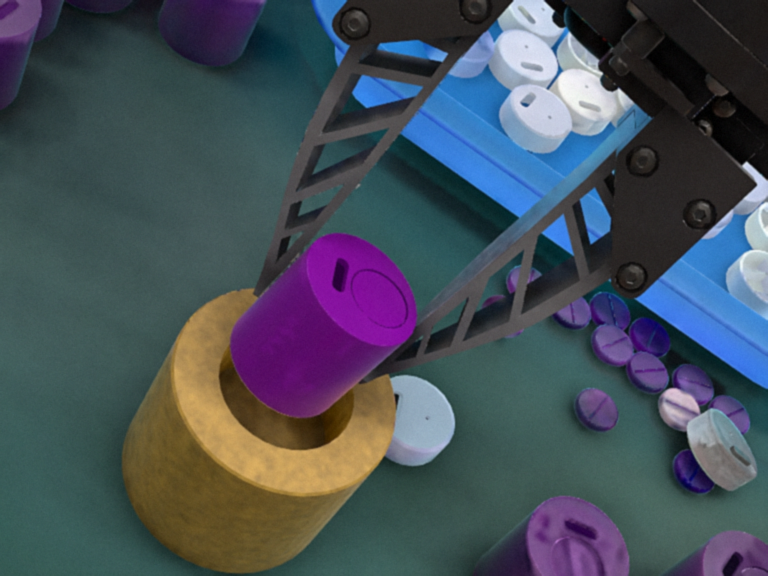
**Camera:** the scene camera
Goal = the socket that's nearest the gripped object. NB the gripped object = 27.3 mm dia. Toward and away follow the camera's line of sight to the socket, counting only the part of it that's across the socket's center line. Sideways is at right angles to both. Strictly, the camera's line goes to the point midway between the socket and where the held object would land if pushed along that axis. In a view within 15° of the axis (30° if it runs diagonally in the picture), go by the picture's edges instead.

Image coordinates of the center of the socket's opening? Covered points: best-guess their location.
(287, 386)
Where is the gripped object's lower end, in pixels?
(283, 362)
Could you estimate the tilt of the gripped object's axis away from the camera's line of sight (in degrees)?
47
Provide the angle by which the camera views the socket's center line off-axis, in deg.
37
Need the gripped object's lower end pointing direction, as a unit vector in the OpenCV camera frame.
[-0.58, 0.54, 0.61]
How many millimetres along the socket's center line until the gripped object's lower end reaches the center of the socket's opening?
5 mm
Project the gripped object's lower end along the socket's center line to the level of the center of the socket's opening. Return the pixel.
(275, 375)
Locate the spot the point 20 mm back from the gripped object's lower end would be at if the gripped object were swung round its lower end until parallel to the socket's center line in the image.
(317, 313)
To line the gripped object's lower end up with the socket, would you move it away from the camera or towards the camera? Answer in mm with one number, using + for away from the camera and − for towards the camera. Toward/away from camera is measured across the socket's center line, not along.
-1
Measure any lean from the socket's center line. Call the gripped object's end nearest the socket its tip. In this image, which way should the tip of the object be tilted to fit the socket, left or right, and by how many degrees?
Right, 9 degrees
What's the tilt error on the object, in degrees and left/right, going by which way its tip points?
9° left
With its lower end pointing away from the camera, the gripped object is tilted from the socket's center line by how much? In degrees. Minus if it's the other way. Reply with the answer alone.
-9
